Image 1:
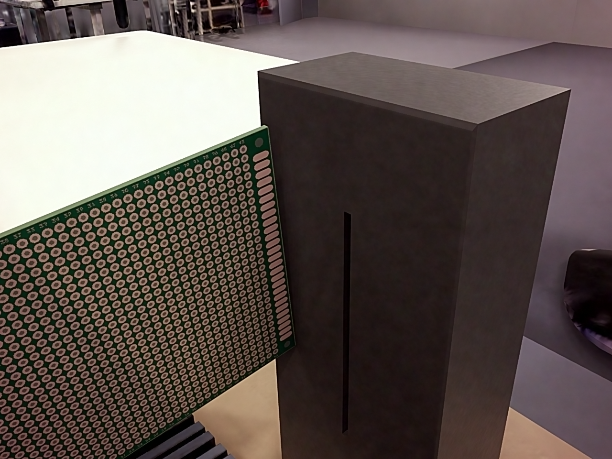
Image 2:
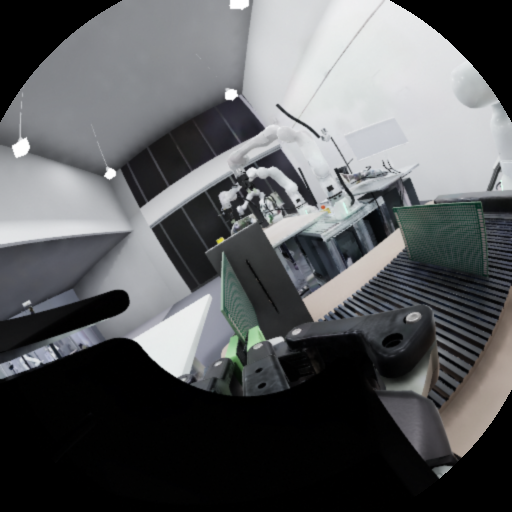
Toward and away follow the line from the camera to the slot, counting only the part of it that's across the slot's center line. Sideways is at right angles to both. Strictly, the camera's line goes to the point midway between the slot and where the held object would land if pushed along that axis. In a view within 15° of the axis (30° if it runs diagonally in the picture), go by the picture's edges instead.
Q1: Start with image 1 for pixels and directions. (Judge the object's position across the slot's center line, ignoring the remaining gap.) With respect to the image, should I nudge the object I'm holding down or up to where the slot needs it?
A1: down

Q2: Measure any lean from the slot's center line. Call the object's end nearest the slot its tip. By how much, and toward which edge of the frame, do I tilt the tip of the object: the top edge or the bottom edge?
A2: 3.5° toward the bottom edge

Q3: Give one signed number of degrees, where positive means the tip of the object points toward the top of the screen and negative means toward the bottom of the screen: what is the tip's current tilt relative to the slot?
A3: 3.5

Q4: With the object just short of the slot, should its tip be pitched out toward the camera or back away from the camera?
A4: Back away from the camera

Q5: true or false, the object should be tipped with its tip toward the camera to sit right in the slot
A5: false

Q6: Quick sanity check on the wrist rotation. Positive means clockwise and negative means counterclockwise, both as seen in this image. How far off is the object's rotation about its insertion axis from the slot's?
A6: 4.9°

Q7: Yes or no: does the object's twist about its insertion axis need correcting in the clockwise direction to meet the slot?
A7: No

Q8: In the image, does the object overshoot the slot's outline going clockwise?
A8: Yes.
